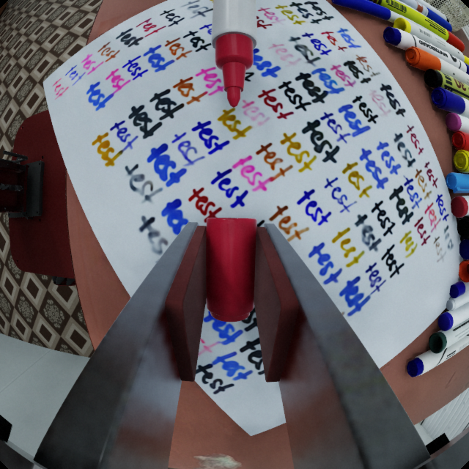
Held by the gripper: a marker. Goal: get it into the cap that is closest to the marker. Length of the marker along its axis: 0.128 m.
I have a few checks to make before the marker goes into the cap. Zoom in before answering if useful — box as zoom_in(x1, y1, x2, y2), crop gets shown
zoom_in(40, 0, 320, 280)
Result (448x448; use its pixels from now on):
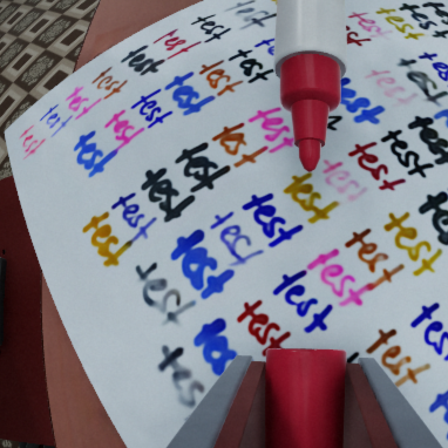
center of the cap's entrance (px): [306, 349]
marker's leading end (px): [309, 172]
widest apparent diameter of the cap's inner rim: 69 px
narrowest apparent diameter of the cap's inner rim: 1 px
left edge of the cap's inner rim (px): [271, 348]
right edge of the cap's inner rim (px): [340, 349]
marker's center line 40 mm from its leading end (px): [310, 31]
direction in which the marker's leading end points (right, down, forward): [-0.01, 0.98, 0.22]
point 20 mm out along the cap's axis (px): [308, 252]
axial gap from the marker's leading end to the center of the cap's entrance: 37 mm
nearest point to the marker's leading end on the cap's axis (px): [309, 181]
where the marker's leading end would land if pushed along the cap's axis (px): [305, 349]
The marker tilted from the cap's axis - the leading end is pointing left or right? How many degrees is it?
right, 1°
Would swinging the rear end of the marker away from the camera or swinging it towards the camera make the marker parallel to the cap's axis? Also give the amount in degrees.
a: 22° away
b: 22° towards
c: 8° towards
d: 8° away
d
